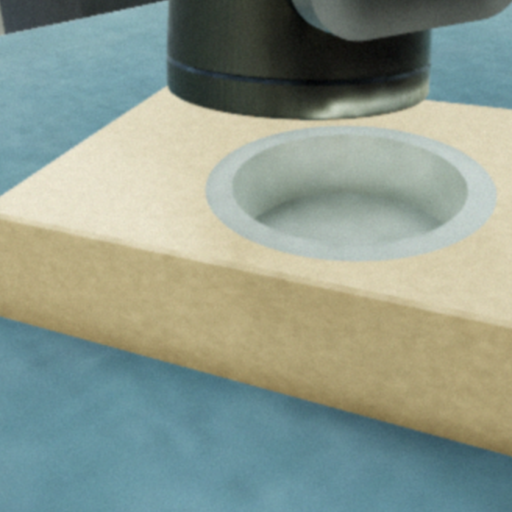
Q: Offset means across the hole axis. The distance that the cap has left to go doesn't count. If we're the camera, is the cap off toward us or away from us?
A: toward us
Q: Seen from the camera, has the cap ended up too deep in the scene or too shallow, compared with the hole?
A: Too shallow
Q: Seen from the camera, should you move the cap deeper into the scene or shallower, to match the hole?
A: Deeper
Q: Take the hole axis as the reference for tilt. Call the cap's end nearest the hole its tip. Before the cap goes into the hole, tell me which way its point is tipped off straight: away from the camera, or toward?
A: Toward
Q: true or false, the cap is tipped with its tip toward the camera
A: true
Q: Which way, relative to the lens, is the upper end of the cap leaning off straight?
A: Away from the lens
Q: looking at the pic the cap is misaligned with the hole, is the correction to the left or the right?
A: to the right
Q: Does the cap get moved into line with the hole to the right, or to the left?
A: right
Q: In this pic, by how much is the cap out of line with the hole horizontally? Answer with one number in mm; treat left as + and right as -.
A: +6.8 mm
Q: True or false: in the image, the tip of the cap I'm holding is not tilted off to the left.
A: False
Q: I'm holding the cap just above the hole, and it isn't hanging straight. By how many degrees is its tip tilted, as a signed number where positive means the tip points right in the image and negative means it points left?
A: -2°
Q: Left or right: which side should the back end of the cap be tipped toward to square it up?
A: Left
